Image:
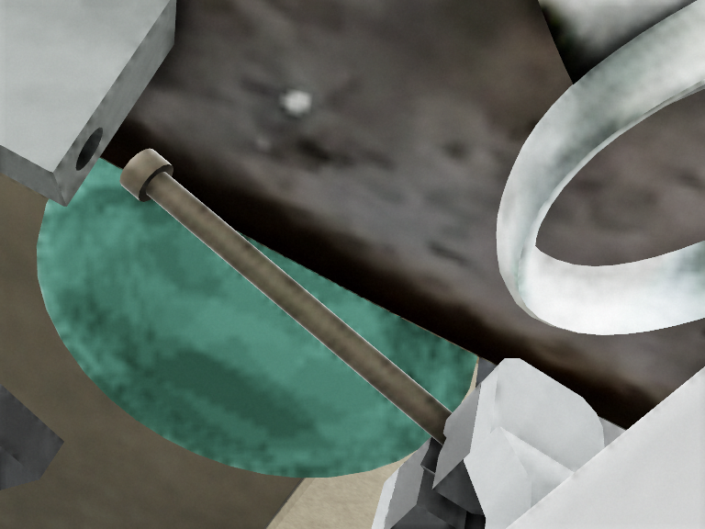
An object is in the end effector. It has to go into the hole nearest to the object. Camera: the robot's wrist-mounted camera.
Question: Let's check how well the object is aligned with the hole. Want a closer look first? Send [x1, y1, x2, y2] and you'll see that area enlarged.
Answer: [0, 0, 340, 340]
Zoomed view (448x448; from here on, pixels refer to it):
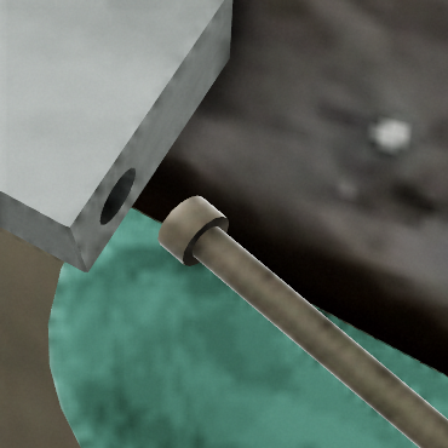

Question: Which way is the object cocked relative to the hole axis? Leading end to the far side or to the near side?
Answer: far side

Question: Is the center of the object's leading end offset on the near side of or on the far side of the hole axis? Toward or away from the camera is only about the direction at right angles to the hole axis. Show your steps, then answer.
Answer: Leading end at [181, 220], hole at [118, 196]
Gap along the axis ≈ 10.3 mm
Pushed straight in, it lands at [106, 179]
Its miss has a component of 18.6 px to the near side
Scale that way ≈ 2.06 px/mm
Offset = 18.6 / 2.06 = 9.0 mm
Answer: near side

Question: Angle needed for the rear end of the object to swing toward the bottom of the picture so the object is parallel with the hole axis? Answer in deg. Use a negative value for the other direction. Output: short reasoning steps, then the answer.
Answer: Leading end at [181, 220]
30 mm back along its center line: [361, 372]
If it were straight, that would be at [390, 336]
The difference has a component of 44.7 px toward the bottom of the picture
At about 7.96 px/mm, that's 44.7 / 7.96 = 5.6 mm
Its rear end leans asin(5.6 / 30) = 11° that way, so its leading end points toward the top of the picture
Answer: -11

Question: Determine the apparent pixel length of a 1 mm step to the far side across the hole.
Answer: 1.9

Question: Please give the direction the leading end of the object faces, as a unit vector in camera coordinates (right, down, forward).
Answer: [-0.77, -0.63, 0.12]
